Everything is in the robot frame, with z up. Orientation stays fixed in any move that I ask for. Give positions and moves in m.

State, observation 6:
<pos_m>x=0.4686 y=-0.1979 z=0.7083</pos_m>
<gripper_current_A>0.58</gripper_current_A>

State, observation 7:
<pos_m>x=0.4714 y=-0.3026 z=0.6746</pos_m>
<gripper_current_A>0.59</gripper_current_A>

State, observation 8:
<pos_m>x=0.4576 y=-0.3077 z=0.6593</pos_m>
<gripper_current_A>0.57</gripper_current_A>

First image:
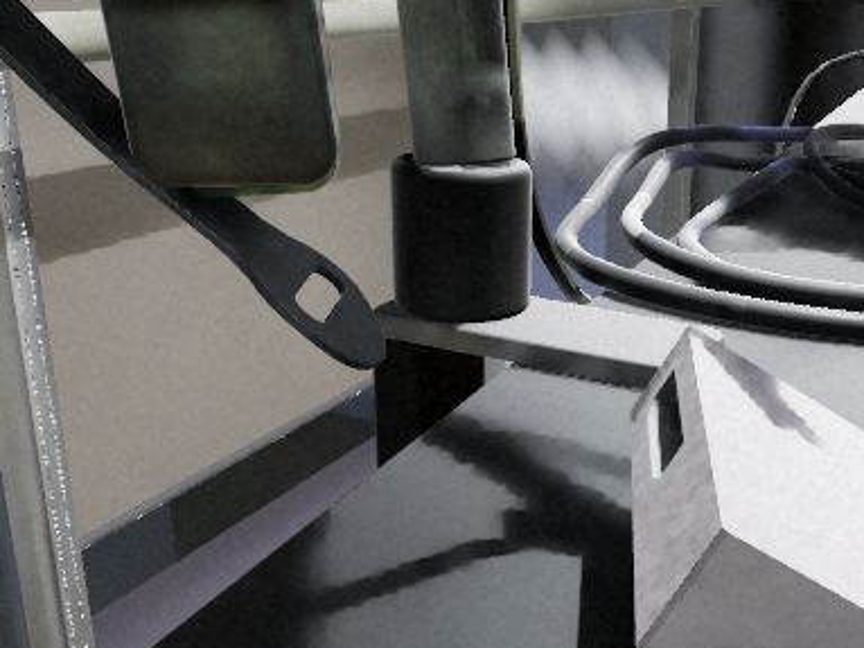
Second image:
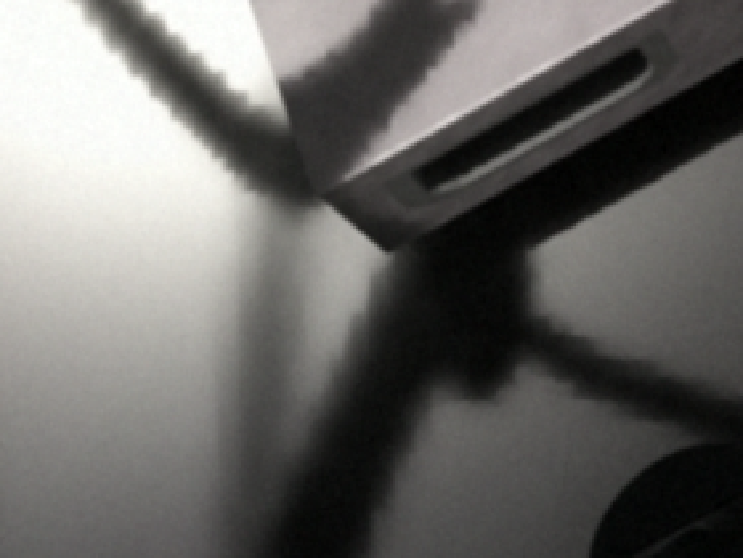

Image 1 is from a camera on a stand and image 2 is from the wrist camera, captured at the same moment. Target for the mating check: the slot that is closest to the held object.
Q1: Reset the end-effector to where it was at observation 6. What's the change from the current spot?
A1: x=0.0110 y=0.1098 z=0.0490
